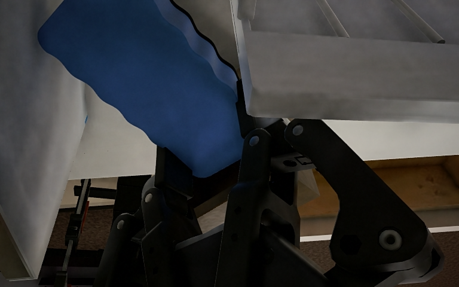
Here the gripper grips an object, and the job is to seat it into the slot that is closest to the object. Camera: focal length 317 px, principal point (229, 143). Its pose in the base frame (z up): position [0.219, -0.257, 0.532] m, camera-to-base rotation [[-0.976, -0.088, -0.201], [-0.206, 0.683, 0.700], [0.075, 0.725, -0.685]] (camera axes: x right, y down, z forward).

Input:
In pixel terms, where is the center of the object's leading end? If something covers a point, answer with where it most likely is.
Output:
(236, 149)
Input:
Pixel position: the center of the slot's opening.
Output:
(217, 175)
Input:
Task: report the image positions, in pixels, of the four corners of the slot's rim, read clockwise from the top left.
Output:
(186, 179), (250, 136), (256, 170), (185, 213)
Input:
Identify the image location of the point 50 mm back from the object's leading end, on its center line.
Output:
(174, 87)
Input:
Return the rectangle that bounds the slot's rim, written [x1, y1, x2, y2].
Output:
[185, 136, 256, 213]
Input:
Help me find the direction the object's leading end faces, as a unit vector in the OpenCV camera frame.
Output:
[0.62, 0.61, 0.48]
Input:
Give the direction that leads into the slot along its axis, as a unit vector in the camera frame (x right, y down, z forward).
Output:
[0.68, 0.47, 0.57]
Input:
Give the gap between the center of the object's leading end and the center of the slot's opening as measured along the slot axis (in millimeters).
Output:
3.3 mm
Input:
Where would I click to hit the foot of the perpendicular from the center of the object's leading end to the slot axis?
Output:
(213, 173)
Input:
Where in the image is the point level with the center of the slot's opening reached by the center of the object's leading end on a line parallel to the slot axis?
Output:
(240, 151)
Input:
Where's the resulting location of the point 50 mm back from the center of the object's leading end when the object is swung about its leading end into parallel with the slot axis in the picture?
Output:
(167, 101)
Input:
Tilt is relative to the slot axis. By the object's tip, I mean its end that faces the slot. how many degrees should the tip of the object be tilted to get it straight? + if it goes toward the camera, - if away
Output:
-4.6°
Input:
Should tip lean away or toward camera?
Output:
away
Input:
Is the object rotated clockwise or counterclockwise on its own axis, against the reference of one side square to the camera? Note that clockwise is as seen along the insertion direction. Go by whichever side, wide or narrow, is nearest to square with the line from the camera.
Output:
Clockwise
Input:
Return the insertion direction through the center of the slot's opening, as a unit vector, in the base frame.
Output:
[-0.82, 0.57, 0.00]
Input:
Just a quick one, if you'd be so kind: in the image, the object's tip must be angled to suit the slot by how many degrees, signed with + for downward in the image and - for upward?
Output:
-9.1°
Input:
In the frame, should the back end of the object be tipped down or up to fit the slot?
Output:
down
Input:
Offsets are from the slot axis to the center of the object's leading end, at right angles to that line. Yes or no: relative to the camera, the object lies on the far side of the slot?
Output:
No
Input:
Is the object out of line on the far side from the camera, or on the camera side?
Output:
On the camera side, 6.8 mm.
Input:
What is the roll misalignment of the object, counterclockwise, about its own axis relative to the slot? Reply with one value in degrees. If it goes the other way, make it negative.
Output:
-0.1
